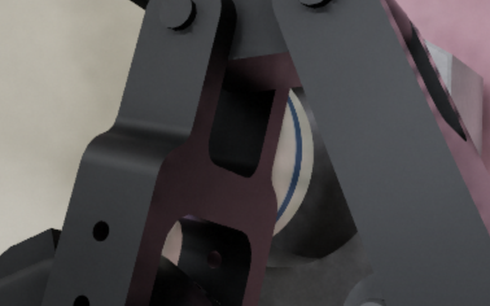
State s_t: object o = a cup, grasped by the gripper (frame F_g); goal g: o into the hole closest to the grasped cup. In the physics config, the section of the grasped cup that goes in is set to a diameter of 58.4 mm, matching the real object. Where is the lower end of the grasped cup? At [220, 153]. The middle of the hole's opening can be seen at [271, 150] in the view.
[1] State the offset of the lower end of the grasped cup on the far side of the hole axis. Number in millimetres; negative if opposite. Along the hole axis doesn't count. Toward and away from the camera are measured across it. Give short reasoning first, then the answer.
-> Leading end at [220, 153], hole at [271, 150]
Gap along the axis ≈ 2.4 mm
Pushed straight in, it lands at [224, 154]
Its miss has a component of 46.8 px further from the camera
Scale that way ≈ 3.5 px/mm
Offset = 46.8 / 3.5 = 13.4 mm
Answer: 13.4

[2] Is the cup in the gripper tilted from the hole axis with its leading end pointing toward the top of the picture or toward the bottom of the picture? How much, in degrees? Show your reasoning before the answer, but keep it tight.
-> Leading end at [220, 153]
50 mm back along its center line: [119, 133]
If it were straight, that would be at [119, 143]
The difference has a component of 9.9 px toward the top of the picture
At about 4.67 px/mm, that's 9.9 / 4.67 = 2.1 mm
Its tail end leans asin(2.1 / 50) = 2° that way, so its leading end points toward the bottom of the picture
Answer: down, 2°

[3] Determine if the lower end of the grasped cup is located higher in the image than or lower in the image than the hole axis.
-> lower
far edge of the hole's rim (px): [172, 139]
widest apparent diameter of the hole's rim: 229 px
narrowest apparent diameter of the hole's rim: 214 px
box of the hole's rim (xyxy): [171, 38, 387, 266]
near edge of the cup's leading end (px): [313, 164]
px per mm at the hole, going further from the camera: 3.6
